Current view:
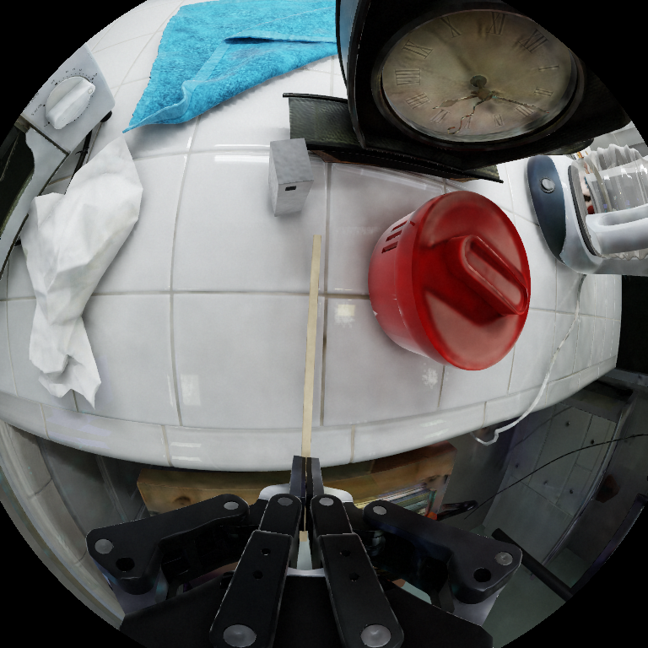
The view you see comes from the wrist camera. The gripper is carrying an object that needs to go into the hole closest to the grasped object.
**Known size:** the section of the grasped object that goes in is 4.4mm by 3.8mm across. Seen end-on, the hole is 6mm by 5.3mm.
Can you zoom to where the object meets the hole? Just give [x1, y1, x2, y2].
[220, 170, 370, 320]
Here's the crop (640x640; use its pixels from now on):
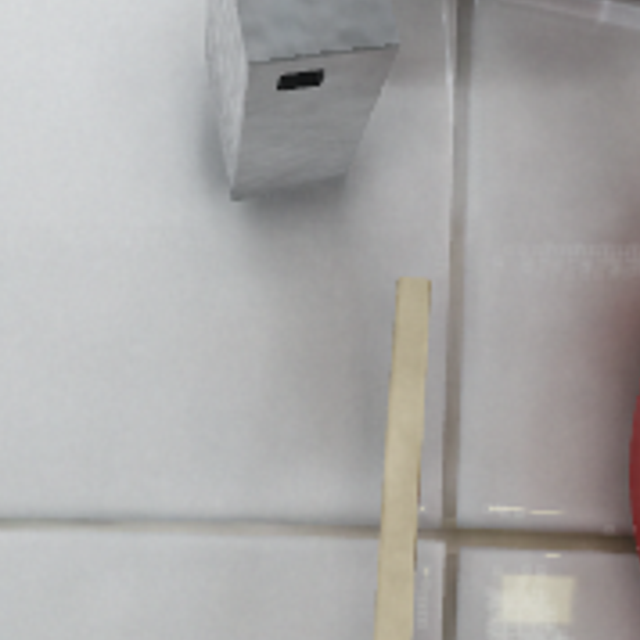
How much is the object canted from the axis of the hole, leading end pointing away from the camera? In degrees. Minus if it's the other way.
14
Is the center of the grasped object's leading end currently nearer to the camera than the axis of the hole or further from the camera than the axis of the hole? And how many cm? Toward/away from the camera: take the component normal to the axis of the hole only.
further, 0.7 cm
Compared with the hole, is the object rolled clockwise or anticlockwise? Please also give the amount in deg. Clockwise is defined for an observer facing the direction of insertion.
Unclear from this view: probably between 31 deg clockwise and 18 deg anticlockwise. A closer look or another angle would help.
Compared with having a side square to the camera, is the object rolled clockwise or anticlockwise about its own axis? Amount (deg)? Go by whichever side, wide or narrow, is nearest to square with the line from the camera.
Unclear from this view: probably between 9 deg clockwise and 39 deg anticlockwise. I'd look again from closer, or from another side.
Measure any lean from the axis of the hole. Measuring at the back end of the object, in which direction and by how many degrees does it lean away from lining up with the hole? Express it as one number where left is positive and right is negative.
+14°
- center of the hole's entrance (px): [301, 80]
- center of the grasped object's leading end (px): [414, 284]
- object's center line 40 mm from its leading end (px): [395, 588]
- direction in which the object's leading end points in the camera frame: [0.05, -0.99, 0.11]
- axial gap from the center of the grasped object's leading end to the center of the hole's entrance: 2.9 cm
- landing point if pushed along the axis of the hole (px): [371, 86]
